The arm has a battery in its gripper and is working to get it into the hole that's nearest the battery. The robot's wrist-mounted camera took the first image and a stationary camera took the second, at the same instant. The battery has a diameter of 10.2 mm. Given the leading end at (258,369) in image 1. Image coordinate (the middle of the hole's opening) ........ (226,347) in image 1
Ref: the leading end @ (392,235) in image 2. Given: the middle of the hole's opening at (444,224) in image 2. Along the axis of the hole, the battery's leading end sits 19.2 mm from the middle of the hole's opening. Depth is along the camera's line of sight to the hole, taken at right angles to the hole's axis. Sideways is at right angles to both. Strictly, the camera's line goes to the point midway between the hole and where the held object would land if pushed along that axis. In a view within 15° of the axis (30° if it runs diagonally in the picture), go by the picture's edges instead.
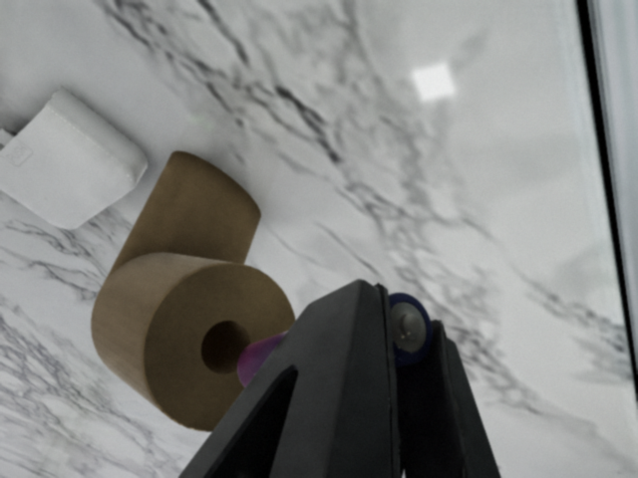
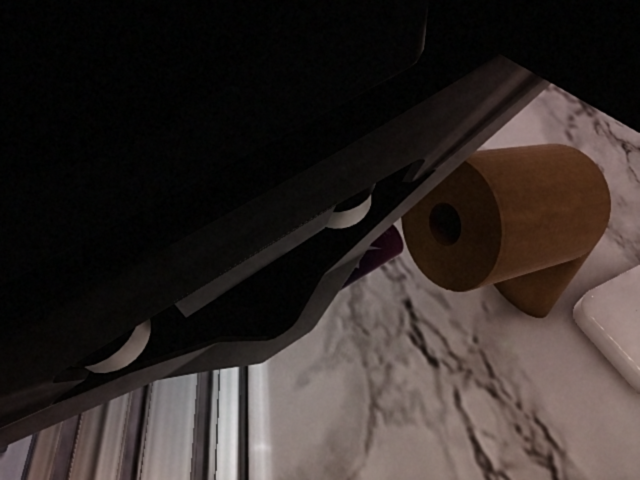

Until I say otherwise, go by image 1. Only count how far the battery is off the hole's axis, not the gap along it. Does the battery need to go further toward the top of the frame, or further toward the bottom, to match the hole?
Further toward the top

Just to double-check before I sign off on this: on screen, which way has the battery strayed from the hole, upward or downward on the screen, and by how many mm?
Downward, 1 mm

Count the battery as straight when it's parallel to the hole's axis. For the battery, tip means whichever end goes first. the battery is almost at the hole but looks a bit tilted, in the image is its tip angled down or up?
its tip is angled down.

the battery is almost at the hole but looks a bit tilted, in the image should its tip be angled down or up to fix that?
its tip should be angled up.

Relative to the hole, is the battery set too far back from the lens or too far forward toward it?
Too far forward toward the lens, 2 mm.
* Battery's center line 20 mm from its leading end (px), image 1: (315,352)
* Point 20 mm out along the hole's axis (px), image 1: (269,365)
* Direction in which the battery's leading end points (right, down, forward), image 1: [-0.56, 0.30, 0.77]
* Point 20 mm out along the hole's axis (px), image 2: (384,236)
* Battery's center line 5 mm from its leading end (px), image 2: (376,244)
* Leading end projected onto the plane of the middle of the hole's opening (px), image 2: (449,223)
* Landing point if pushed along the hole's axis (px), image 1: (218,350)

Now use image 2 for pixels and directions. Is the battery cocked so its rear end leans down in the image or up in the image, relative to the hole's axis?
Down

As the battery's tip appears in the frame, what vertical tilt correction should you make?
Tip tilted down
